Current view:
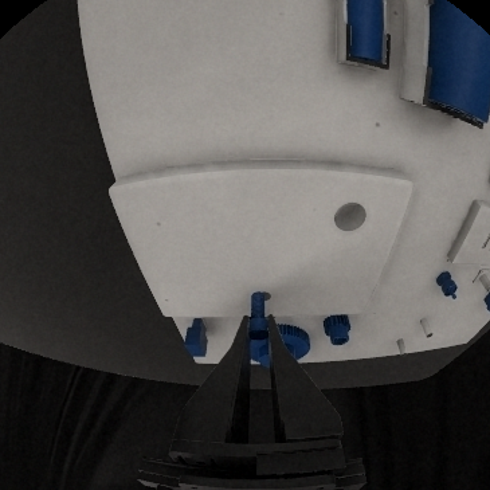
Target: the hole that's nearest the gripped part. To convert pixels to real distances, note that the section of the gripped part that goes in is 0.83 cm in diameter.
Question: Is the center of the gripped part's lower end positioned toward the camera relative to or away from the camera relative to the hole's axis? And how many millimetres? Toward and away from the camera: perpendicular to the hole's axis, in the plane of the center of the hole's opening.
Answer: 1.7 mm toward
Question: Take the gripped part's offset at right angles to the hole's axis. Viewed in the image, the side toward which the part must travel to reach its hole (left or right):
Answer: Right
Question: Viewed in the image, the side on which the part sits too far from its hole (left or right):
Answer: Left
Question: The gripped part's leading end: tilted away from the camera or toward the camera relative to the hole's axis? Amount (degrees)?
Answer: 2 deg toward
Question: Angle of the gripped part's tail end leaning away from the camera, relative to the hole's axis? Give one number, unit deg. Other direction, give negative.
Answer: 2
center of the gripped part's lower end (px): (257, 295)
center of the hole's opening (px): (263, 296)
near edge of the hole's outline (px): (263, 292)
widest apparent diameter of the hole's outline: 14 px
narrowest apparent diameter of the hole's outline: 9 px
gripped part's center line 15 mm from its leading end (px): (258, 315)
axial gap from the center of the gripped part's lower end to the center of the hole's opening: 0.6 mm
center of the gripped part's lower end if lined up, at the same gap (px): (263, 297)
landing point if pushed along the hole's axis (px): (257, 295)
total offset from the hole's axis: 4.2 mm
